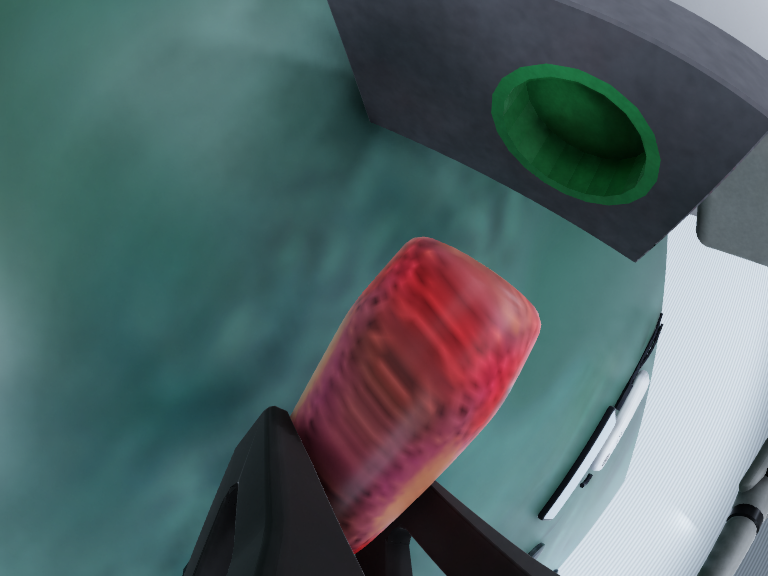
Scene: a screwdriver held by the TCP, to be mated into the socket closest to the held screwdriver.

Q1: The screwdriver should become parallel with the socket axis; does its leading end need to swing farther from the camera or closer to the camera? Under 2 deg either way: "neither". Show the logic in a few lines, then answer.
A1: If it were straight, the screwdriver would be seen about 73° from end-on
It's seen about 82° from end-on
Its tail end leans 82 - 73 = 9° farther from the camera, so its leading end points closer to the camera
So: Farther

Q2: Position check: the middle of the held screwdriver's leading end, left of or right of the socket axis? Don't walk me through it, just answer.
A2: Left
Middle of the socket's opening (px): (571, 142)
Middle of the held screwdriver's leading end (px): (480, 275)
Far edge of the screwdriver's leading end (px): (476, 283)
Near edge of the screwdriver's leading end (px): (486, 262)
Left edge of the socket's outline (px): (503, 103)
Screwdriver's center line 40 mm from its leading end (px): (347, 463)
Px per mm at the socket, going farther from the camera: 3.1
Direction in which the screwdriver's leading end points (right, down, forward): [0.56, -0.83, -0.02]
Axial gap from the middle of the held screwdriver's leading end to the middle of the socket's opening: 34.3 mm
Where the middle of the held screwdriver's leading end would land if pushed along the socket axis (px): (564, 136)
